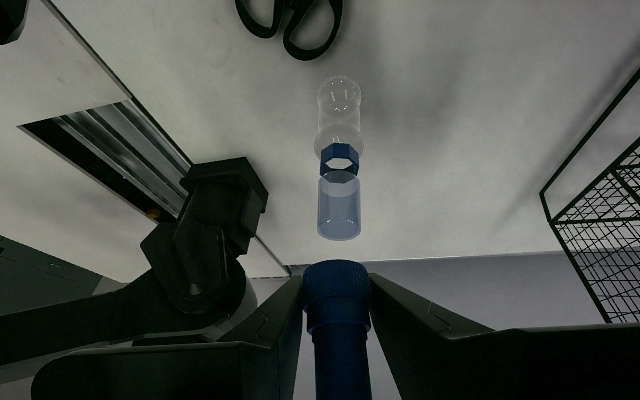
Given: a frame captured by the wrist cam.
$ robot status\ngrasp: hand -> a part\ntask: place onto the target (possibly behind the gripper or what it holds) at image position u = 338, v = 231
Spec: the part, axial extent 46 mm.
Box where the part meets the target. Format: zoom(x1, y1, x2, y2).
zoom(220, 150, 470, 400)
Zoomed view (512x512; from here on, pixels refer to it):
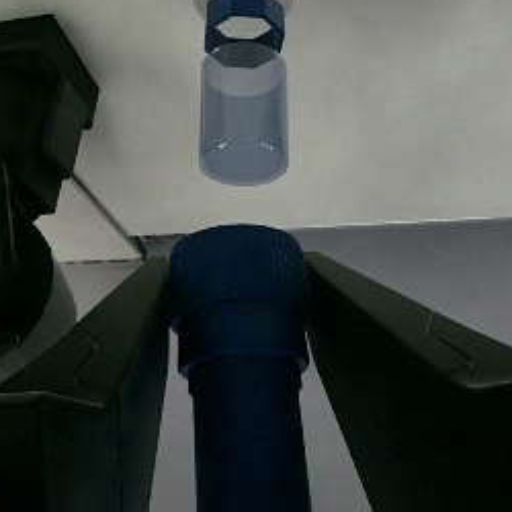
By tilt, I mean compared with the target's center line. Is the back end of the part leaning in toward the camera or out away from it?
toward
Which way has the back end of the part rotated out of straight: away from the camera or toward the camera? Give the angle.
Toward the camera, 5°
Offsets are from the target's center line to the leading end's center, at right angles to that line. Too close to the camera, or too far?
Too far.
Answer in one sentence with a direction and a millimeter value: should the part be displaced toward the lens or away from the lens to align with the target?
It should be displaced 3.2 mm toward the lens.
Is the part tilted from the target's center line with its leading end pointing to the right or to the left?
Left
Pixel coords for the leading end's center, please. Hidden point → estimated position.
[235, 255]
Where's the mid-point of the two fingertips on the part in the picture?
[223, 278]
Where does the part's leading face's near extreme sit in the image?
[234, 222]
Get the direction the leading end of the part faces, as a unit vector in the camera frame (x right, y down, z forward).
[-0.03, -0.74, 0.67]
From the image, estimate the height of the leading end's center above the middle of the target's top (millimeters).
19.5 mm
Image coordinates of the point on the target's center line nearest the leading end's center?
[243, 250]
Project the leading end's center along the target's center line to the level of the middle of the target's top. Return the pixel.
[236, 173]
